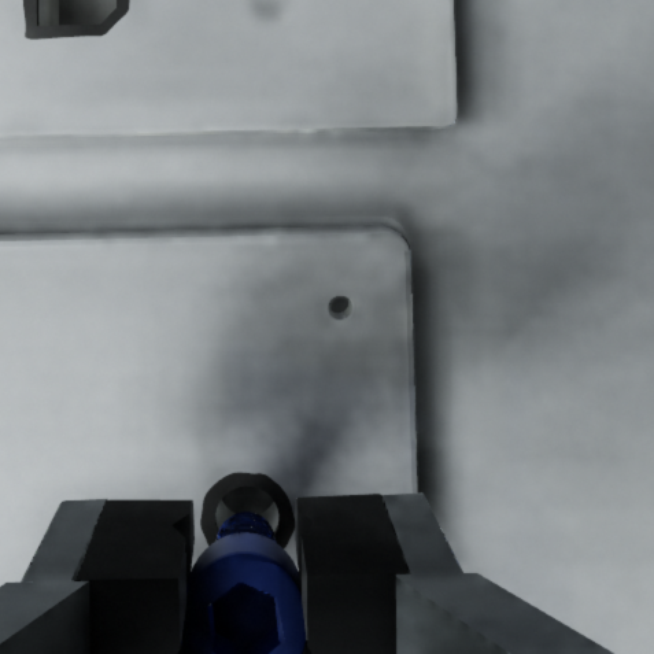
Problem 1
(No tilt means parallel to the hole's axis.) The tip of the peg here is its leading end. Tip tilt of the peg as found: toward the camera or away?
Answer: As found, the tip is tilted 13.3° away from the camera.
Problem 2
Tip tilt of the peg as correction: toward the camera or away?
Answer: As correction, the tip should be tilted 13.3° toward the camera.
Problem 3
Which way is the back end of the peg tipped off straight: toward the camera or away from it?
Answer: The back end is tipped toward the camera.
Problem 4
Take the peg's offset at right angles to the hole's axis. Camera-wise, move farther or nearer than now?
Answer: Nearer
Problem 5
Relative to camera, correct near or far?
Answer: Near
